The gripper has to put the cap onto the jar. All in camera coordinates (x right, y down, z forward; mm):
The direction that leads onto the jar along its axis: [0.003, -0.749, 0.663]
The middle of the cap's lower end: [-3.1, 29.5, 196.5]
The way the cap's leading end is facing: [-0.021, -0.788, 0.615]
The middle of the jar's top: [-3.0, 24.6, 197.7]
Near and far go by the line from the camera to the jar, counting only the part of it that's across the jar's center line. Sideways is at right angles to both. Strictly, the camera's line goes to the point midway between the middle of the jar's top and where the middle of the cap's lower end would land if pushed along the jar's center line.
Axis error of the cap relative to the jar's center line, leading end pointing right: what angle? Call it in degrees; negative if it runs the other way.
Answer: -1
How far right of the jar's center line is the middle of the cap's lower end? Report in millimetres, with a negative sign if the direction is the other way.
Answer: 0.0
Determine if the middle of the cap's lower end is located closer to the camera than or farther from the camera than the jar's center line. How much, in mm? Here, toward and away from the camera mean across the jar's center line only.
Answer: 2.4 mm farther
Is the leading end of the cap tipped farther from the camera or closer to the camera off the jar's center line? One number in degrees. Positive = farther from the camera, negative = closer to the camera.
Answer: -4
